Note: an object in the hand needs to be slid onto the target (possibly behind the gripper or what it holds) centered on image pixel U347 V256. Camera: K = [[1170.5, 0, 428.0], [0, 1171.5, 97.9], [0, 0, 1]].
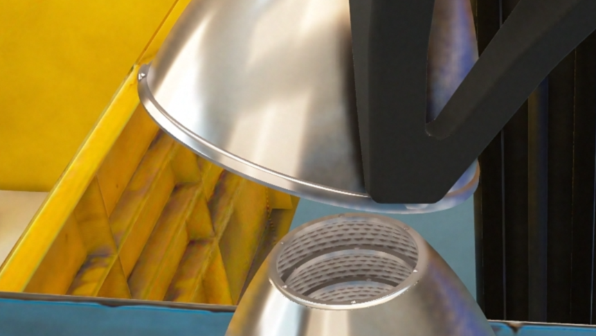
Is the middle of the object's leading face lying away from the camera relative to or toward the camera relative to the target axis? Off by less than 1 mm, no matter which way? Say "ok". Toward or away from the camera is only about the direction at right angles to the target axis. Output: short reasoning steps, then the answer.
Lower end at [311, 128], target at [347, 256]
Gap along the axis ≈ 20.8 mm
Pushed straight on, it lands at [320, 213]
Its miss has a component of 45.9 px away from the camera
Scale that way ≈ 2.77 px/mm
Offset = 45.9 / 2.77 = 16.6 mm
=> away
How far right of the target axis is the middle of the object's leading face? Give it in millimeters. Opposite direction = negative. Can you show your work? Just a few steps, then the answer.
Lower end at [311, 128], target at [347, 256]
Gap along the axis ≈ 20.8 mm
Pushed straight on, it lands at [320, 213]
Its miss has a component of 22.6 px left
Scale that way ≈ 4.87 px/mm
Offset = 22.6 / 4.87 = 4.6 mm
=> -4.6
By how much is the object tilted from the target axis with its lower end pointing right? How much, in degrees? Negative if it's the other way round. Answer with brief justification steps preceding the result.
Lower end at [311, 128]
20 mm back along its center line: [340, 38]
If it were straight, that would be at [302, 39]
The difference has a component of 37.6 px right
At about 5.09 px/mm, that's 37.6 / 5.09 = 7.4 mm
Its upper end leans asin(7.4 / 20) = 22° that way, so its lower end points left
=> -22
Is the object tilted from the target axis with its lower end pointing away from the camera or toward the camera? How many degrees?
8° toward
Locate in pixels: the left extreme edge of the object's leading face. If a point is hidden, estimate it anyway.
[137, 83]
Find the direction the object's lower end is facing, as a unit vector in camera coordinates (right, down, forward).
[-0.31, 0.91, 0.29]
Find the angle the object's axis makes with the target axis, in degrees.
23
